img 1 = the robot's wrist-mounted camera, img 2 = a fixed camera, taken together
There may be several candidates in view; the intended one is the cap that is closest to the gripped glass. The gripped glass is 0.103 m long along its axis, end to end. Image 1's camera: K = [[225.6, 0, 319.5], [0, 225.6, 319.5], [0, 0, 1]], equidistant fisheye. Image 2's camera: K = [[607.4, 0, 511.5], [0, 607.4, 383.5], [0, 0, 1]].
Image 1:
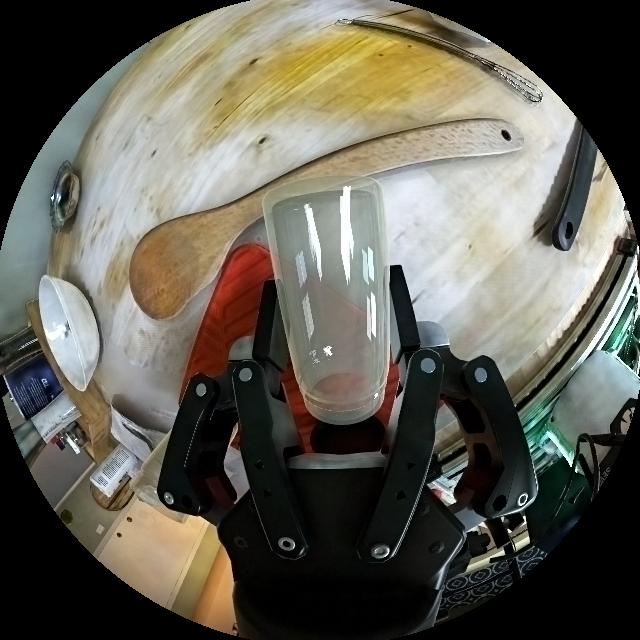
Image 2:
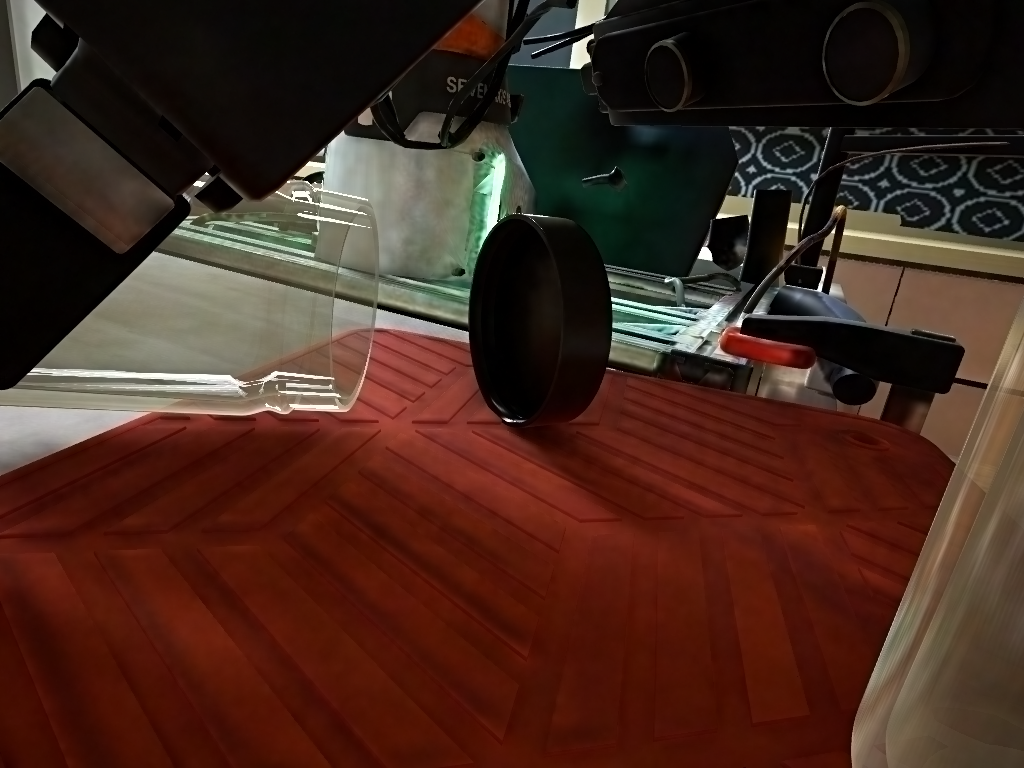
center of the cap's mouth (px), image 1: (347, 434)
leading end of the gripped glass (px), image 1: (344, 394)
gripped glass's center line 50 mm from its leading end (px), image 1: (336, 311)
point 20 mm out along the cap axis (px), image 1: (345, 412)
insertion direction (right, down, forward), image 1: [0.14, 0.94, 0.30]
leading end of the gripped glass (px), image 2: (351, 306)
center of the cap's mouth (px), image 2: (508, 322)
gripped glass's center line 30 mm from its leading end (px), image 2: (190, 286)
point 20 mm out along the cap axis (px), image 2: (429, 322)
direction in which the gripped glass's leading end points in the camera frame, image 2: [0.89, 0.07, 0.46]
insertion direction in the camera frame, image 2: [0.89, -0.05, 0.45]
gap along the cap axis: 37.3 mm
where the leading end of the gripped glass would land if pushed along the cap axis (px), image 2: (509, 308)
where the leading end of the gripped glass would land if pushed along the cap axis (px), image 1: (348, 438)
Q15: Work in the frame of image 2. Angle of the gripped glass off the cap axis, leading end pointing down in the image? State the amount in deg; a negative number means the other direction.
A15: 6.8
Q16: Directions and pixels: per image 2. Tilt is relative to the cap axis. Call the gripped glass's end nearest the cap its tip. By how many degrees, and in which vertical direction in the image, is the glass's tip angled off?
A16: 6.8° down
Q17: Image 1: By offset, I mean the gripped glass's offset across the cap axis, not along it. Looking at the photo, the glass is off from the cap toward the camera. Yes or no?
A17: Yes
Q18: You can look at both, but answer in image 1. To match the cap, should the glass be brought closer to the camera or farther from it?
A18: Farther
